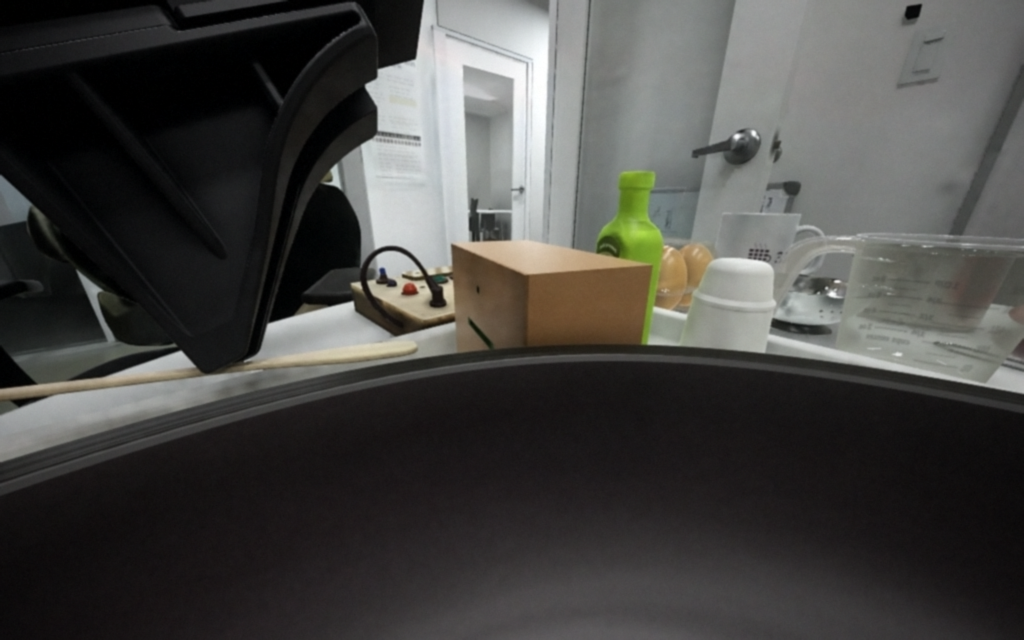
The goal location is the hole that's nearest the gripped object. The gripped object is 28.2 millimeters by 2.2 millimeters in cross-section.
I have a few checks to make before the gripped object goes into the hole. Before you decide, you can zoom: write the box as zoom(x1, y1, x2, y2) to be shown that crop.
zoom(80, 50, 580, 550)
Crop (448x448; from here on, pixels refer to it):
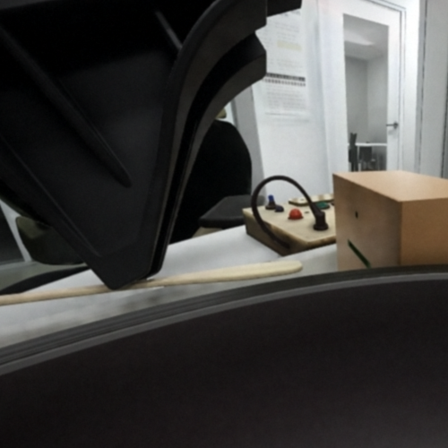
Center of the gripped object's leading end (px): (301, 265)
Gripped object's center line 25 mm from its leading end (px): (240, 272)
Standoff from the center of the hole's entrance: 25.7 mm
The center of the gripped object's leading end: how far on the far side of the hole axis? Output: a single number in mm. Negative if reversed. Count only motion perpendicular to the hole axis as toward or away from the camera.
4.0
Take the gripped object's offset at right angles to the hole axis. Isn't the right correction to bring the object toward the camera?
Yes
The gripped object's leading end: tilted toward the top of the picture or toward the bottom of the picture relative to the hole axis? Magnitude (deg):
Down, 2°
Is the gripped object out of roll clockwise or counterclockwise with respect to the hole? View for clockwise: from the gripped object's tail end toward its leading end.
Counterclockwise
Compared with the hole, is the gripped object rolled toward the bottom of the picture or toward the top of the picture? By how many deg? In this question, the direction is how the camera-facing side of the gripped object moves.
Up, 13°
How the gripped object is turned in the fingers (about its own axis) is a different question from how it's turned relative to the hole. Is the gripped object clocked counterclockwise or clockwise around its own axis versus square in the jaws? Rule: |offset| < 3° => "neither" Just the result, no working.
Clockwise
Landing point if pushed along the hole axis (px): (356, 257)
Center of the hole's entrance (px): (357, 253)
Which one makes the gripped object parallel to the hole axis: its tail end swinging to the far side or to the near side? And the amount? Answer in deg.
0°
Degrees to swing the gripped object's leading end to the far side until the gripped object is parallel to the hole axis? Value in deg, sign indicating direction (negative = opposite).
0
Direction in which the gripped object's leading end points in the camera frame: [0.93, -0.09, 0.37]
